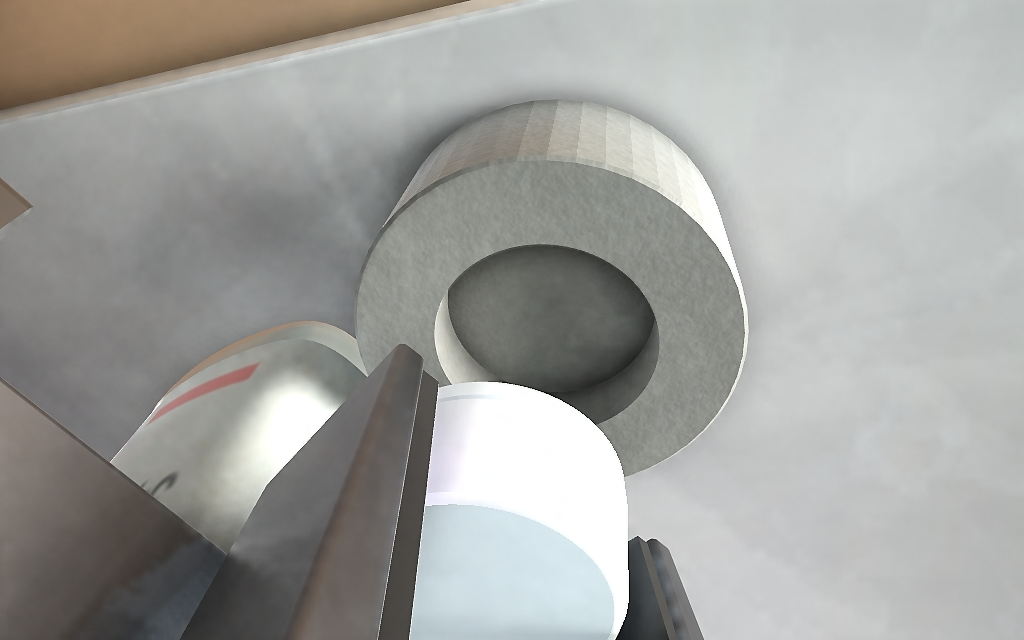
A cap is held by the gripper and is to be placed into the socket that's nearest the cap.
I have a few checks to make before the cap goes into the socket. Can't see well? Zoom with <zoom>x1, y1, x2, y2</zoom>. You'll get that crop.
<zoom>340, 60, 920, 640</zoom>
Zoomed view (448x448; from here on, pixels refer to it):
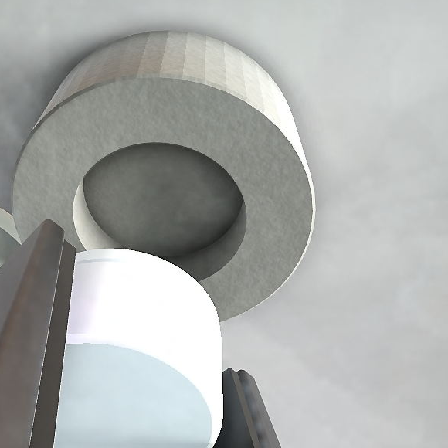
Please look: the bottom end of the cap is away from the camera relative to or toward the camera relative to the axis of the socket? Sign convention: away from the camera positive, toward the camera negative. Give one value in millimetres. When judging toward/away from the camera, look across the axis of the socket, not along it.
6
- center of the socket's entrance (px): (158, 220)
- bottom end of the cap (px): (119, 328)
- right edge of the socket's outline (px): (244, 234)
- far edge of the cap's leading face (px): (110, 393)
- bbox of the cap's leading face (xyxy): [22, 248, 220, 395]
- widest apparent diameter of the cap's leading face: 198 px
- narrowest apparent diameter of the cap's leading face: 144 px
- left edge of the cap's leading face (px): (22, 312)
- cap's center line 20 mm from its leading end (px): (103, 418)
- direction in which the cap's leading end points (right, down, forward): [0.11, -0.52, 0.85]
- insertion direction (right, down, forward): [0.11, -0.53, 0.84]
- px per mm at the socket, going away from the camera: 3.7
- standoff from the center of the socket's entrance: 28 mm
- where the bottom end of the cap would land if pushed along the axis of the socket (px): (136, 239)
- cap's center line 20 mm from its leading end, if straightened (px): (103, 418)
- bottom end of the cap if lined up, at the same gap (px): (146, 307)
